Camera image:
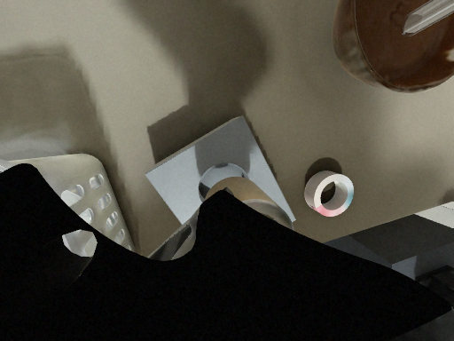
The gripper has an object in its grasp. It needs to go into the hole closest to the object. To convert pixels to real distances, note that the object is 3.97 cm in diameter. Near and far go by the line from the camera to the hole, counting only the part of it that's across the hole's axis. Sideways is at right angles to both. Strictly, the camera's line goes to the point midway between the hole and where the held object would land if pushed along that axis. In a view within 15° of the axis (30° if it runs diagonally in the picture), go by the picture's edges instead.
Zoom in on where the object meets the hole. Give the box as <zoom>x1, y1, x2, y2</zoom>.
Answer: <zoom>180, 130, 290, 240</zoom>
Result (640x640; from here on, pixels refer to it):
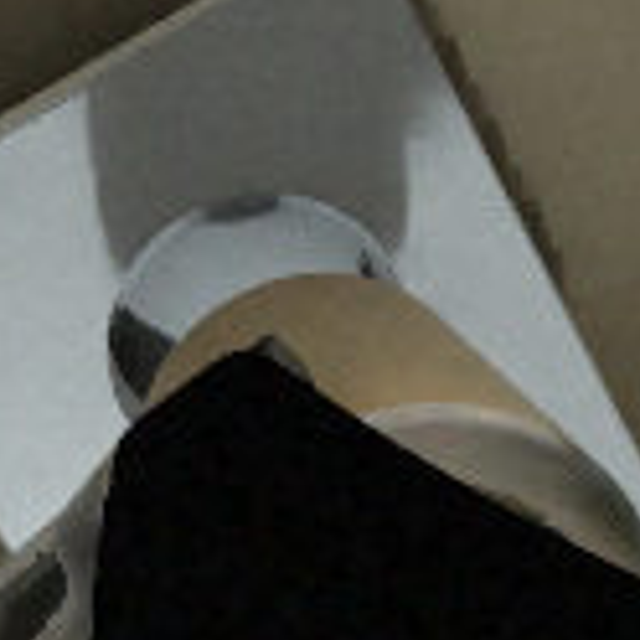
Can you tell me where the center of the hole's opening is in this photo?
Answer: (262, 344)
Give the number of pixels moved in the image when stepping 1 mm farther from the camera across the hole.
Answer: 7.0
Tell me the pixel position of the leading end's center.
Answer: (317, 446)
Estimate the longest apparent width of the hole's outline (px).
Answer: 309 px
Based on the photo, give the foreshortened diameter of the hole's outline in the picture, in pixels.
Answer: 289 px
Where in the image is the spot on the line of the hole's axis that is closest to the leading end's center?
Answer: (302, 416)
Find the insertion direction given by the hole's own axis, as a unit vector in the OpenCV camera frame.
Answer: [-0.18, -0.21, 0.96]
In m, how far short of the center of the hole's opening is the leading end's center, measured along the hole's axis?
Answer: 0.0262 m
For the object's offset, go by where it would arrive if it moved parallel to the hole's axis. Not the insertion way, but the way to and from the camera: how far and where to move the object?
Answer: 4.0 mm closer to the camera
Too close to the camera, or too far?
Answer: Too far.
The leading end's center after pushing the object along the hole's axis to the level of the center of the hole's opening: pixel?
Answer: (275, 369)
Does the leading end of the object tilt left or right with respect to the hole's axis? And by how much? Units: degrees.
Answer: right, 2°
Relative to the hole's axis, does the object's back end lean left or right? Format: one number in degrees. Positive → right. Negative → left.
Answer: -2
